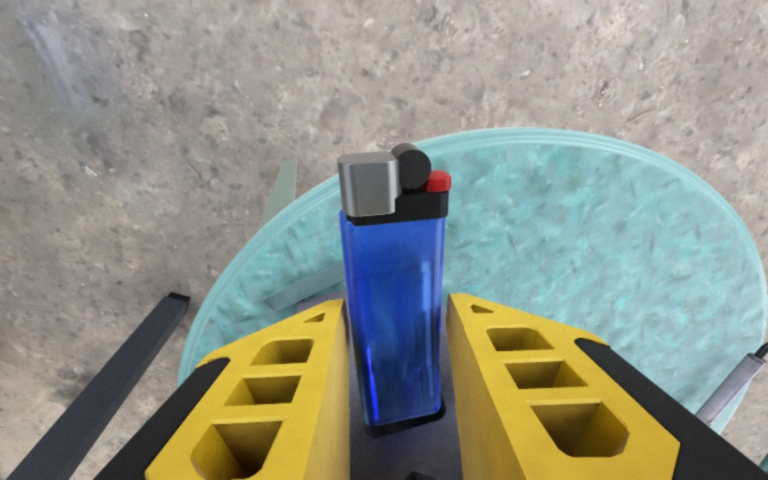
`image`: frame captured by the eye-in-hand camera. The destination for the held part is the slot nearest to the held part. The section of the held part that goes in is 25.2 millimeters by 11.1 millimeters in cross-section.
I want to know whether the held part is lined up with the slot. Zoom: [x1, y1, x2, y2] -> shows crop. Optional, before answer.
[150, 60, 570, 480]
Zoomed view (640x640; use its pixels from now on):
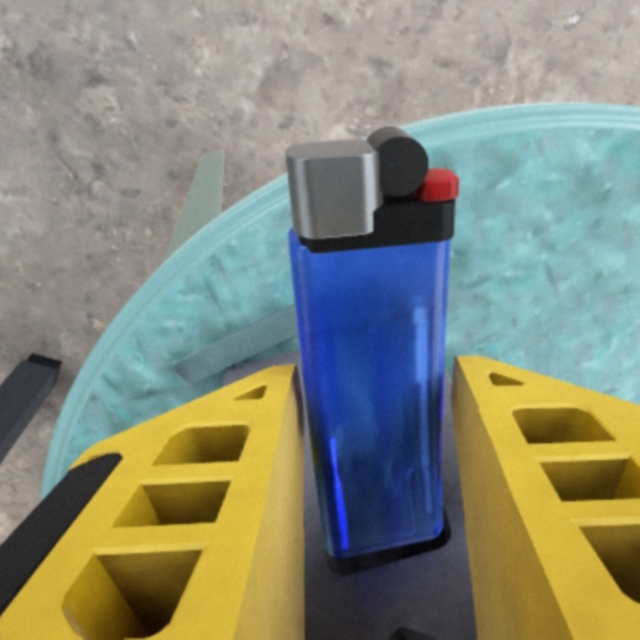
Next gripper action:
Swing the held part's tail end 12.0° left and 3.3° away from the camera, pivoting on its leading end. Twist it 3.4° clockwise, as seen from its tail end. Move the held part 1.9 mm away from the camera. Then slide it straight in.
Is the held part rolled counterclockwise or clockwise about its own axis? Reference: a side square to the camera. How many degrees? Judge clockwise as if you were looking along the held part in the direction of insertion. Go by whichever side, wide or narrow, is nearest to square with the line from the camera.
9.5° counterclockwise
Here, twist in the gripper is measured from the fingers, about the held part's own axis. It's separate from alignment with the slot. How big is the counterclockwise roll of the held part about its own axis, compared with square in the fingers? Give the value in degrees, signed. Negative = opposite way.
7.9
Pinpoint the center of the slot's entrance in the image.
[386, 535]
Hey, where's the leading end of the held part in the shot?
[382, 528]
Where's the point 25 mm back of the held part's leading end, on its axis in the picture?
[379, 436]
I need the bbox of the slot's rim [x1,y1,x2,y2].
[325, 497, 451, 576]
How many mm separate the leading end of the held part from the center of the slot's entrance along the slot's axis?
5.0 mm
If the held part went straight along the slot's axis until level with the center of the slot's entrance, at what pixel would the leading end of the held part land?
[387, 543]
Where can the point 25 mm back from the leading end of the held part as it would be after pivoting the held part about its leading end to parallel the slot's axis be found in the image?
[351, 439]
